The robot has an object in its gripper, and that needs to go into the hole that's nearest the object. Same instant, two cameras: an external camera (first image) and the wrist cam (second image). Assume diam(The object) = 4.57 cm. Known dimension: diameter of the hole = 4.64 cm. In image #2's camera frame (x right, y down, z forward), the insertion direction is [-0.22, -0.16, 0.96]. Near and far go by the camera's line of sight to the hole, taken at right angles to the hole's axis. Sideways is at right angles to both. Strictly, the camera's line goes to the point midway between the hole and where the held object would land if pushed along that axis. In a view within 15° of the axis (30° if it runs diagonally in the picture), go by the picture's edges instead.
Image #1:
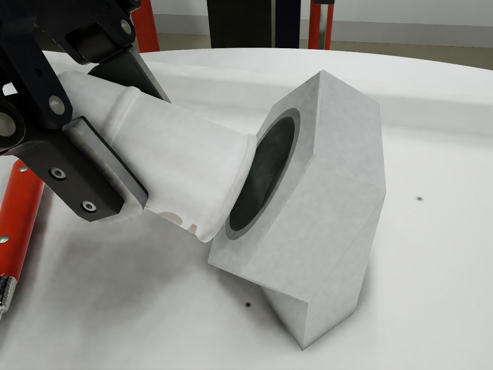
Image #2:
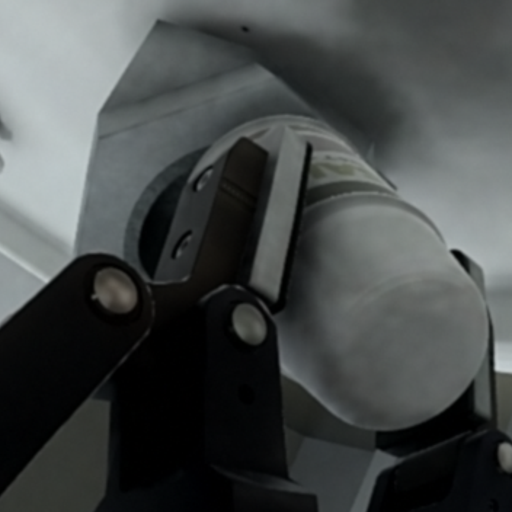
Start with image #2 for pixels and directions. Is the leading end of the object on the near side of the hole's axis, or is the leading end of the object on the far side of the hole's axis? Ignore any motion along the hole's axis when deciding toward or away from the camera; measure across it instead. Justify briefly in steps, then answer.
Image #2: leading end at (279, 212), hole at (235, 250)
Image #1: leading end at (229, 188), hole at (259, 173)
Let g be the gap along the axis, d the offset away from image #2's camera, and s the offset to the right in image #2
s ≈ 13.1 mm
In image #2 it looks -3.5 mm out along the axis: 0.41 g + 0.91 d - 0.08 s = -3.5
In image #1 it looks 7.7 mm out along the axis: 0.96 g + 0.12 d + 0.24 s = 7.7
Solving: g = 5.4 mm, d = -5.1 mm
Answer: near side
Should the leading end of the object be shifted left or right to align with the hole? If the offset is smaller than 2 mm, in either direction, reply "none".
left
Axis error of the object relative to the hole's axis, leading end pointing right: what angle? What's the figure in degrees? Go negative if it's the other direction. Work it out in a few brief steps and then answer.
Leading end at (279, 212)
50 mm back along its center line: (361, 302)
If it were straight, that would be at (347, 308)
The difference has a component of 14.9 px right
At about 5.89 px/mm, that's 14.9 / 5.89 = 2.5 mm
Its back end leans asin(2.5 / 50) = 3° that way, so its leading end points left
Answer: -3
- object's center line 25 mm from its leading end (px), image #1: (170, 160)
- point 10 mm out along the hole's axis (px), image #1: (235, 161)
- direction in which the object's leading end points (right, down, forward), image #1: [0.88, 0.42, 0.20]
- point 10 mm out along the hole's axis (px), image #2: (243, 266)
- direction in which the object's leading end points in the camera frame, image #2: [-0.27, -0.14, 0.95]
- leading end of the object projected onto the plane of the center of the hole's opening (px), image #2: (273, 205)
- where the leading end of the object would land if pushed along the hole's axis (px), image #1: (241, 194)
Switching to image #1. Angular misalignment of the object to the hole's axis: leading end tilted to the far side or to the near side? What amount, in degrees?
3° to the near side
